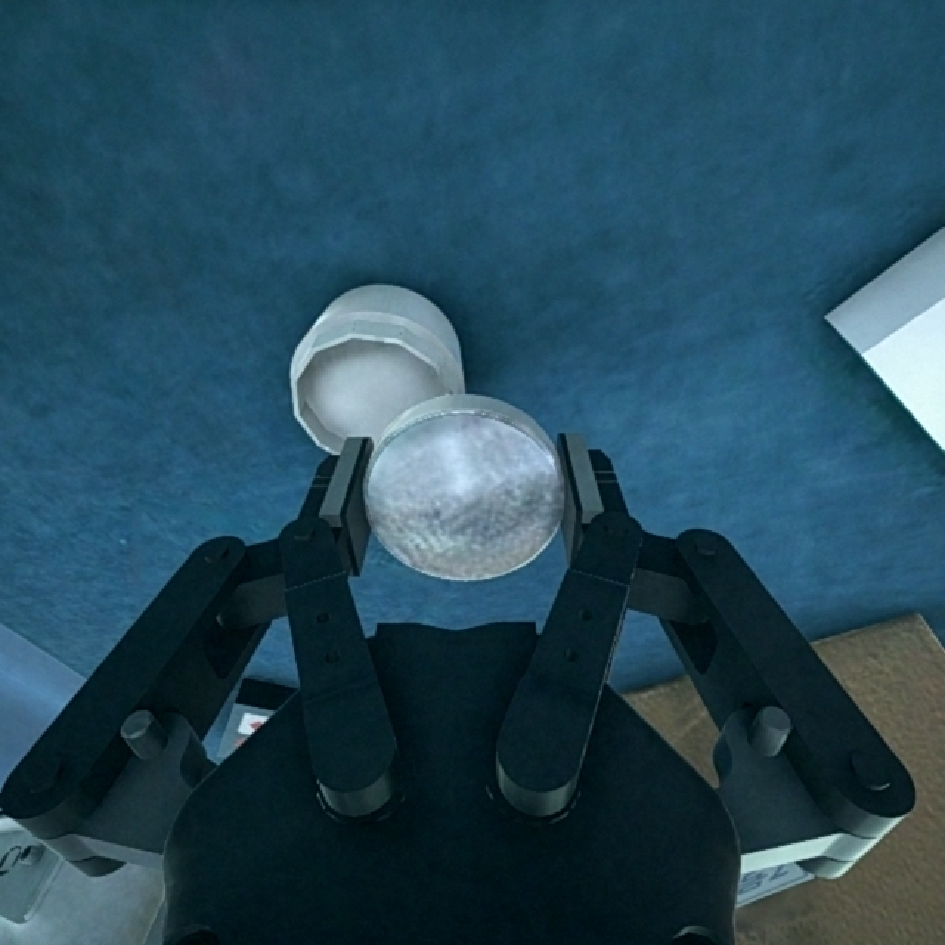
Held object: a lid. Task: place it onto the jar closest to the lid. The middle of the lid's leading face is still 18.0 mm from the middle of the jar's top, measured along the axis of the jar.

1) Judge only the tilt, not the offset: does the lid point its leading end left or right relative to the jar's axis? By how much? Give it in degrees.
right, 2°
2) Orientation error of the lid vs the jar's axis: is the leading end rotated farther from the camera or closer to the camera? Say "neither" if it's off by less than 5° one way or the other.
farther
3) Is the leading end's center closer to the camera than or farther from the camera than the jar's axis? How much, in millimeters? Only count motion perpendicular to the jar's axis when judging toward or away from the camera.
farther, 8.3 mm
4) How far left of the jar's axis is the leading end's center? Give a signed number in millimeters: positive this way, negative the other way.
-29.8
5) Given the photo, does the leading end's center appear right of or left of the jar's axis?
right
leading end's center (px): (465, 482)
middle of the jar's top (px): (374, 408)
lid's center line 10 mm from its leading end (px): (464, 500)
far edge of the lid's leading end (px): (449, 556)
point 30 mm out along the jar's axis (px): (356, 475)
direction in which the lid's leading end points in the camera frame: [0.02, -0.50, 0.87]
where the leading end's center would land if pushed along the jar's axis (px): (466, 443)
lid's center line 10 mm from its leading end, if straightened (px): (464, 507)
